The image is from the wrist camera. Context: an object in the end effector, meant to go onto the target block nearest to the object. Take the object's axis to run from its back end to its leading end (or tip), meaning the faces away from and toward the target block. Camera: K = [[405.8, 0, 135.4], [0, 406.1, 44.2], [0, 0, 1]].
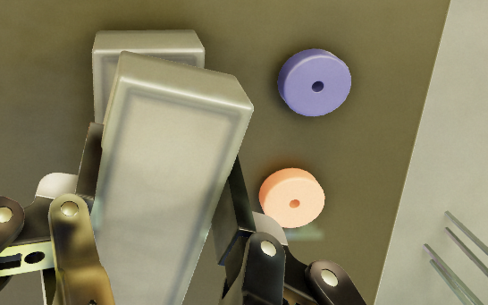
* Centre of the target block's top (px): [148, 169]
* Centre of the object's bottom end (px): [143, 183]
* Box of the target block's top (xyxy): [91, 48, 206, 269]
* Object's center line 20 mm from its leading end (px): [144, 213]
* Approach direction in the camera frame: [-0.02, -0.32, 0.95]
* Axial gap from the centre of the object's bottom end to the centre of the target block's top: 9.5 mm
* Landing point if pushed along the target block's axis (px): [142, 171]

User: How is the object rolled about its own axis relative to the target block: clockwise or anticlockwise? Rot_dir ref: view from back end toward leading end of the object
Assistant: Clockwise

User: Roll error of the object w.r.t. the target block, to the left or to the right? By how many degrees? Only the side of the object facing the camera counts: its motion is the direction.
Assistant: 14.1° right

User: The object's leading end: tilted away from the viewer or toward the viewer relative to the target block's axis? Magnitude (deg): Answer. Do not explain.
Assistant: 1.0° away

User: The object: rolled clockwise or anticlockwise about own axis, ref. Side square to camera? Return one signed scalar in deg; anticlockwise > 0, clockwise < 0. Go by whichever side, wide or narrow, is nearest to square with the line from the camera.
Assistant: -15.7

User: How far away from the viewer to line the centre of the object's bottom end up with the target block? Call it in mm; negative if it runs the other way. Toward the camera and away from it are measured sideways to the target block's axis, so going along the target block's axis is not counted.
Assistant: -0.6

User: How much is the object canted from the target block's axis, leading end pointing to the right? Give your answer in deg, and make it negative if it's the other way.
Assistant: 1.1

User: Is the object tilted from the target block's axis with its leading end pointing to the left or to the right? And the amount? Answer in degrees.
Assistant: 1.1° right
